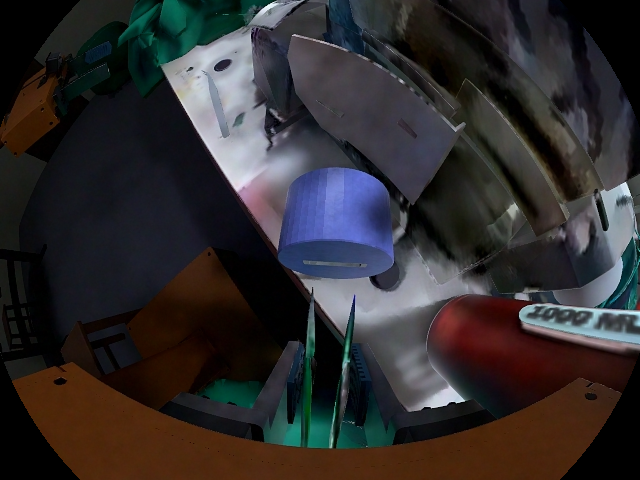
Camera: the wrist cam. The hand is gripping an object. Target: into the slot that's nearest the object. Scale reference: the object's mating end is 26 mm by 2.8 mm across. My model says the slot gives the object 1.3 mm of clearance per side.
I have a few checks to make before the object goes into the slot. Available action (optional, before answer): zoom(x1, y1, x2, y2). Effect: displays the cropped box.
zoom(230, 190, 500, 460)
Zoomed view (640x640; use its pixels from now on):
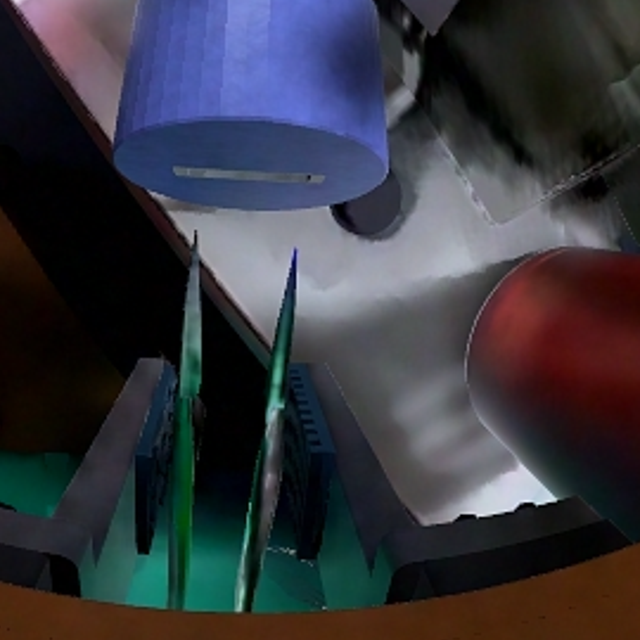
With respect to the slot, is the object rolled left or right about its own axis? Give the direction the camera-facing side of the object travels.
Right
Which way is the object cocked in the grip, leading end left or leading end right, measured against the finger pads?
Right
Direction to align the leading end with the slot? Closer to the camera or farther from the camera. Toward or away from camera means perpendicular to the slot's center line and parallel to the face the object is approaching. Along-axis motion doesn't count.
Closer
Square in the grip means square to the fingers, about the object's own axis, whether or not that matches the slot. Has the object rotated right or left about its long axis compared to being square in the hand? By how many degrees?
Right, 11 degrees
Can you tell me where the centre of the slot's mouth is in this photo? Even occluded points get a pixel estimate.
(249, 175)
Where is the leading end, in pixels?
(247, 236)
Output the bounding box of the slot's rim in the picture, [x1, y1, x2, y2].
[187, 168, 311, 182]
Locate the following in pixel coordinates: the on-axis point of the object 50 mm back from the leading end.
(227, 445)
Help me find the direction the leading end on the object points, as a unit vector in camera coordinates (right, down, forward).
[0.09, -0.91, 0.40]
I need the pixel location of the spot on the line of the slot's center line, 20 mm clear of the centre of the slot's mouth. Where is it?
(244, 260)
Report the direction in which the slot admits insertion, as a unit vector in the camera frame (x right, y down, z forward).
[0.07, -0.91, 0.41]
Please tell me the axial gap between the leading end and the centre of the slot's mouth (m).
0.0126 m
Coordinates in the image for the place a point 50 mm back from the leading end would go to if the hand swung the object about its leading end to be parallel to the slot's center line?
(232, 446)
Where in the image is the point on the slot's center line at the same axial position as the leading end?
(246, 228)
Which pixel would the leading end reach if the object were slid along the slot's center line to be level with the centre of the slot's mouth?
(249, 185)
